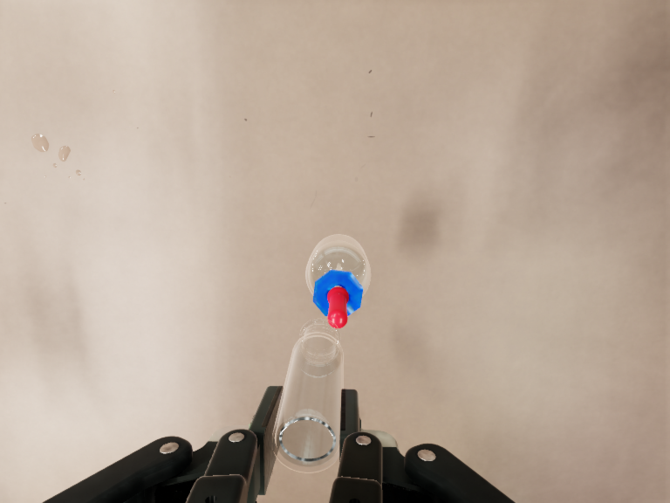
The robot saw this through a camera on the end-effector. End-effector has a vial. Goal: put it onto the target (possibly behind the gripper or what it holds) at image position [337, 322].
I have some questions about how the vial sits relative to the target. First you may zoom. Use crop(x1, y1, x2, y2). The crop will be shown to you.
crop(280, 280, 380, 380)
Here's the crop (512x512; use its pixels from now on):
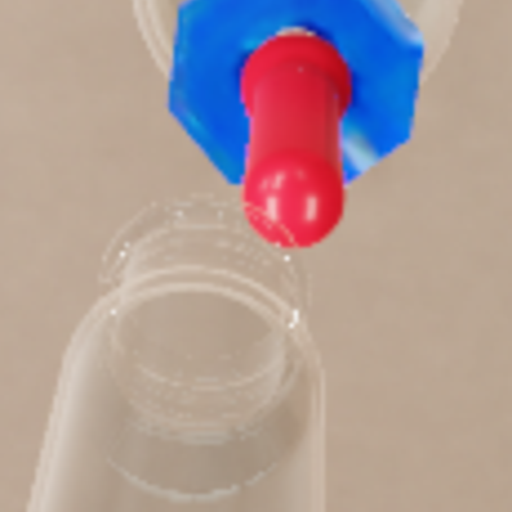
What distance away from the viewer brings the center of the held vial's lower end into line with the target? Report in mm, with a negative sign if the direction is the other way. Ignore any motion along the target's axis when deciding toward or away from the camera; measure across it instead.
-1.6
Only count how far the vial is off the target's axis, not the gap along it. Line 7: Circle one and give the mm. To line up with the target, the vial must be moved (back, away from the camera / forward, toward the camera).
Forward, toward the camera, 1.6 mm
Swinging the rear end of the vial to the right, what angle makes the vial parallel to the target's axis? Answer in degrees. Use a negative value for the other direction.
0.1
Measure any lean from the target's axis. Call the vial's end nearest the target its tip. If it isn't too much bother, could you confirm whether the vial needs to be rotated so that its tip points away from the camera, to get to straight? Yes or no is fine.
Yes
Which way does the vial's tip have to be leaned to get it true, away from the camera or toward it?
Away
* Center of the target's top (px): [293, 214]
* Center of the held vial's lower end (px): [205, 283]
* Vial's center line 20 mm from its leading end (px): [191, 395]
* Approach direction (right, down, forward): [0.02, -0.23, 0.97]
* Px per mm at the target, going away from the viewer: 7.8
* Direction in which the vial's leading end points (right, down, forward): [0.03, -0.32, 0.95]
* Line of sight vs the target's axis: 25.0 degrees
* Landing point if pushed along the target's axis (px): [213, 221]
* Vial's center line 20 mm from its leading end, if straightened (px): [193, 378]
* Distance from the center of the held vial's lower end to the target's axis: 9.7 mm
